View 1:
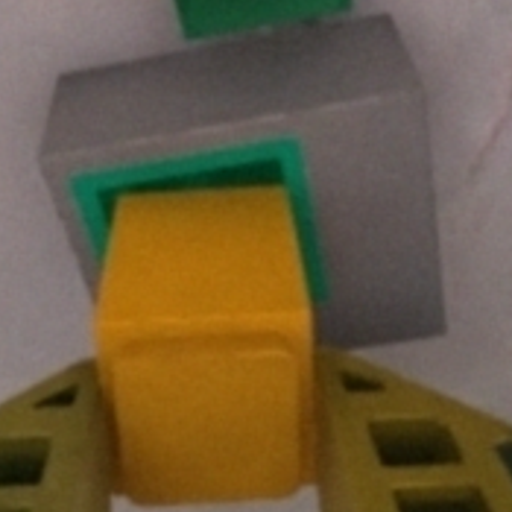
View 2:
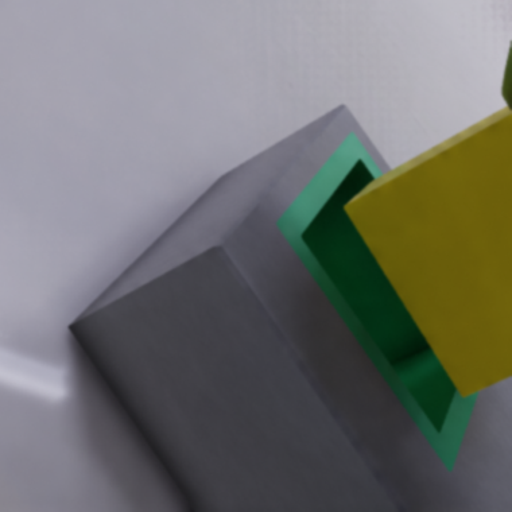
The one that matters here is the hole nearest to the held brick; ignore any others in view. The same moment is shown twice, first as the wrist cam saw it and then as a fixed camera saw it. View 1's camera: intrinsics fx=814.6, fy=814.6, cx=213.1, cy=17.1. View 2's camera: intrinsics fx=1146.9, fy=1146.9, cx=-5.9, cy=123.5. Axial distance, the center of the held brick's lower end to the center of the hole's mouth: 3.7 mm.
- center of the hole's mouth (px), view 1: [205, 242]
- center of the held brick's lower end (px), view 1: [206, 263]
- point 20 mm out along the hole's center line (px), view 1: [207, 323]
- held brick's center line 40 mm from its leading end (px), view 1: [208, 416]
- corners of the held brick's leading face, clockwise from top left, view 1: [118, 195], [285, 185], [290, 327], [132, 336]
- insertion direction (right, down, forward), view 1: [-0.03, -0.48, 0.88]
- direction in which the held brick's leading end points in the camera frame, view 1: [-0.01, -0.28, 0.96]
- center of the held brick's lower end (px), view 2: [413, 279]
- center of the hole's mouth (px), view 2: [396, 284]
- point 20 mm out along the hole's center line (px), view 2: [509, 232]
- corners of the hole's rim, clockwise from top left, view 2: [360, 157], [479, 326], [439, 434], [300, 236]
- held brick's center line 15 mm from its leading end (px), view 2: [501, 234]
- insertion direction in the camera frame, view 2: [-0.65, 0.48, 0.59]
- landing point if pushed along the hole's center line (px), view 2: [393, 288]
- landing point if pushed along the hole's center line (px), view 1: [206, 249]
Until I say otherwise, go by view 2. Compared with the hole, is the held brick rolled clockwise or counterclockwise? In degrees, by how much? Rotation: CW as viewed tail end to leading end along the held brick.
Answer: clockwise, 8 degrees
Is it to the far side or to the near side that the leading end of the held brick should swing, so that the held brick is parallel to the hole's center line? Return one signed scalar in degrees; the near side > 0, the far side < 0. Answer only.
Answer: -12
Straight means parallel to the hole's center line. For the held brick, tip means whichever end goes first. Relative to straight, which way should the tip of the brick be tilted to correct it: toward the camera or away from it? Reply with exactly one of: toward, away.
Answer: away
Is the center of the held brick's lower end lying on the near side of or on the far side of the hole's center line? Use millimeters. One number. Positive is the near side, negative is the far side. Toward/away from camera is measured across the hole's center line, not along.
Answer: 1.9
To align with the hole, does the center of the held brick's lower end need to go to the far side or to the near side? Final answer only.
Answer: far side
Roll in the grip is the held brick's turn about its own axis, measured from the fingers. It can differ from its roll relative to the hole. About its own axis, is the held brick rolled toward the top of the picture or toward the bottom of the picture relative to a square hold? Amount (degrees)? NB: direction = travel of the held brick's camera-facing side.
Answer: down, 1 degree
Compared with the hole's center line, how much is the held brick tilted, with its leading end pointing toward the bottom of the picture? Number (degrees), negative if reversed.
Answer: 2
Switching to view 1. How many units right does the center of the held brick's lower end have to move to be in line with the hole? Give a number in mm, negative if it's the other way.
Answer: -0.2
